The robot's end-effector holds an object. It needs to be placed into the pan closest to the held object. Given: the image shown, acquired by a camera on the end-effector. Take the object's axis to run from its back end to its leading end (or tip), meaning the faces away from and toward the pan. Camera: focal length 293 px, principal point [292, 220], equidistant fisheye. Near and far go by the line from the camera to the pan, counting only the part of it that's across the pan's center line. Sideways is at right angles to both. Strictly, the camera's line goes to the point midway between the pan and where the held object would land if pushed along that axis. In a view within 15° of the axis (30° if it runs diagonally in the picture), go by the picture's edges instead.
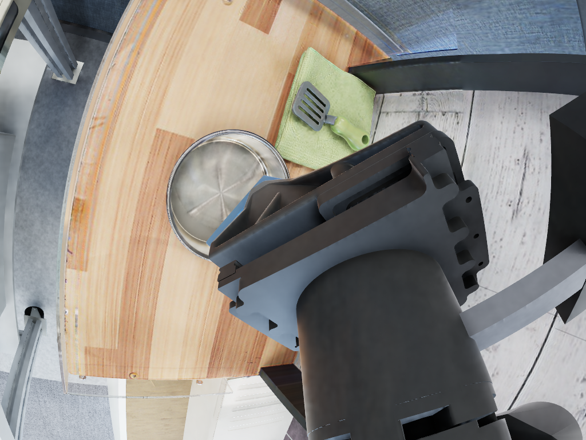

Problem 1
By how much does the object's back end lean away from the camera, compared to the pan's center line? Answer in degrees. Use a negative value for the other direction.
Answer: 1

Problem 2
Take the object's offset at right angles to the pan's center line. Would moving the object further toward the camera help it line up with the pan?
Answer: Yes

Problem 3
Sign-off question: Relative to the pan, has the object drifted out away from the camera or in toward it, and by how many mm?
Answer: Out away from the camera, 9 mm

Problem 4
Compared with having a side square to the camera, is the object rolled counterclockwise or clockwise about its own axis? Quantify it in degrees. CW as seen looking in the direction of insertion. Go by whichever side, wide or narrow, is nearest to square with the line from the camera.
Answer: 15 deg clockwise
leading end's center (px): [248, 221]
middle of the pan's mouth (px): [234, 198]
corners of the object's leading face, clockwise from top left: [263, 174], [288, 202], [235, 267], [205, 242]
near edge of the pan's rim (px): [177, 169]
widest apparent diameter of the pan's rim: 128 px
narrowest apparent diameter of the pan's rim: 117 px
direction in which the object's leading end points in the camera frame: [-0.56, -0.22, 0.80]
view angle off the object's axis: 29 deg
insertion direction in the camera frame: [-0.54, -0.22, 0.81]
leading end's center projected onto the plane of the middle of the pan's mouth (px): [238, 216]
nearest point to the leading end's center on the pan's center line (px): [244, 202]
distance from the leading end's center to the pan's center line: 14 mm
